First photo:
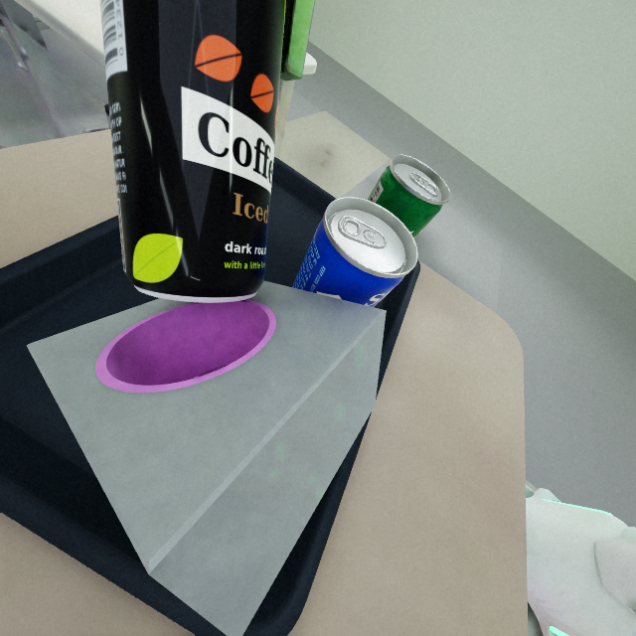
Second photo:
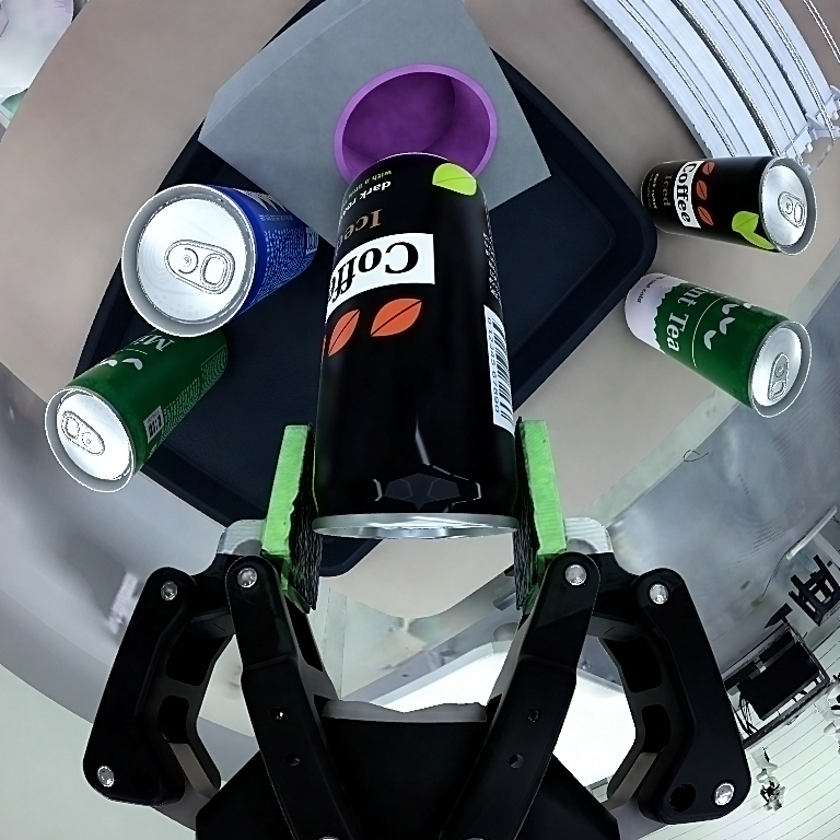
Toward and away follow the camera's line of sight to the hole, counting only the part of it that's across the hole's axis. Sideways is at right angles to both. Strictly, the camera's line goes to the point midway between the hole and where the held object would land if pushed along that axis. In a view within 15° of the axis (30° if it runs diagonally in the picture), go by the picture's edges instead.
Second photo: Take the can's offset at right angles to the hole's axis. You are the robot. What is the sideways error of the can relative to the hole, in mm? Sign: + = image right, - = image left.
-12.7 mm
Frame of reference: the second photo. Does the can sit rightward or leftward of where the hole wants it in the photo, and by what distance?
Leftward, 12.7 mm
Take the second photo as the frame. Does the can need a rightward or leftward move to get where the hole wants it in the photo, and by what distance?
Rightward, 12.7 mm
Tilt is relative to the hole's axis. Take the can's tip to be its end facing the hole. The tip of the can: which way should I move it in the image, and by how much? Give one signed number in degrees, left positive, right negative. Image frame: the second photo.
17.1°
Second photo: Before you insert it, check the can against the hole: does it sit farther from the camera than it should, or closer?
Farther
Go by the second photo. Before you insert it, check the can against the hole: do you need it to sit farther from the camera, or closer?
Closer
